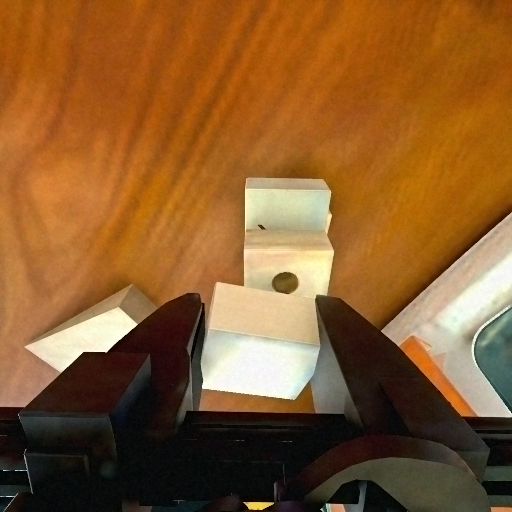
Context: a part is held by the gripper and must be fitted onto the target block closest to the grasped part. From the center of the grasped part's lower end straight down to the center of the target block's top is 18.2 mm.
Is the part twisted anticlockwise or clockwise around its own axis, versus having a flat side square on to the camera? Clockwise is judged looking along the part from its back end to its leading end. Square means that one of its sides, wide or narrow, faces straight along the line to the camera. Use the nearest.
Clockwise
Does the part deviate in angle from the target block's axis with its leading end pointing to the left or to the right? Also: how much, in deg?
Right, 1°
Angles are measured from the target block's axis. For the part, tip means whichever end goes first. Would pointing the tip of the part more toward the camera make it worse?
Yes
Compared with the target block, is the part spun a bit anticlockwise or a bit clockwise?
clockwise
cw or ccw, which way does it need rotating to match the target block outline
ccw
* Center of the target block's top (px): (286, 285)
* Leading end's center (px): (258, 322)
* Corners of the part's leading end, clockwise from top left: (215, 280), (323, 299), (291, 354), (202, 341)
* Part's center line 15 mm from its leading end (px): (258, 368)
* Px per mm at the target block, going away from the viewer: 2.3
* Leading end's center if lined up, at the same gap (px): (291, 320)
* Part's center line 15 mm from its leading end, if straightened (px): (258, 362)
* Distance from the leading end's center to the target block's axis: 1.00 cm
